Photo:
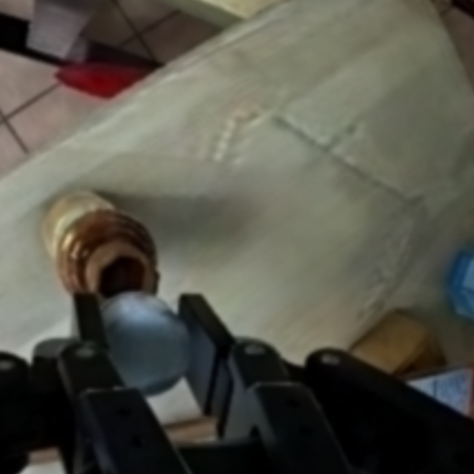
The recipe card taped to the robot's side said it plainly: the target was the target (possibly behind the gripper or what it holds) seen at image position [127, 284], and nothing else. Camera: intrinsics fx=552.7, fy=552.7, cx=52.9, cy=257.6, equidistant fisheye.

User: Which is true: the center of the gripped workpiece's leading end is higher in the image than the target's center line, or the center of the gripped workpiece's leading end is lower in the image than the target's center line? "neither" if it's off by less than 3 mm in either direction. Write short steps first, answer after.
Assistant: Leading end at (133,337), target at (127,284)
Gap along the axis ≈ 21.5 mm
Pushed straight on, it lands at (121,317)
Its miss has a component of 32.8 px down in the image
Scale that way ≈ 2.74 px/mm
Offset = 32.8 / 2.74 = 12.0 mm
So: lower

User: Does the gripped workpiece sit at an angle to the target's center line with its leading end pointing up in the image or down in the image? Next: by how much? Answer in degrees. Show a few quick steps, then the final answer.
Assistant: Leading end at (133,337)
20 mm back along its center line: (146,353)
If it were straight, that would be at (148,360)
The difference has a component of 6.7 px up in the image
At about 3.28 px/mm, that's 6.7 / 3.28 = 2.0 mm
Its rear end leans asin(2.0 / 20) = 6° that way, so its leading end points down in the image
So: down, 6 deg

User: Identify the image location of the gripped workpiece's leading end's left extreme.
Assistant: (87,338)

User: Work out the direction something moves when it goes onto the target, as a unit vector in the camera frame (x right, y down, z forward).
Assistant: [-0.07, -0.19, 0.98]

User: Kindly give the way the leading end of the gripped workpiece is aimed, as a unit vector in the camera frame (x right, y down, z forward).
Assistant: [-0.04, -0.09, 1.00]
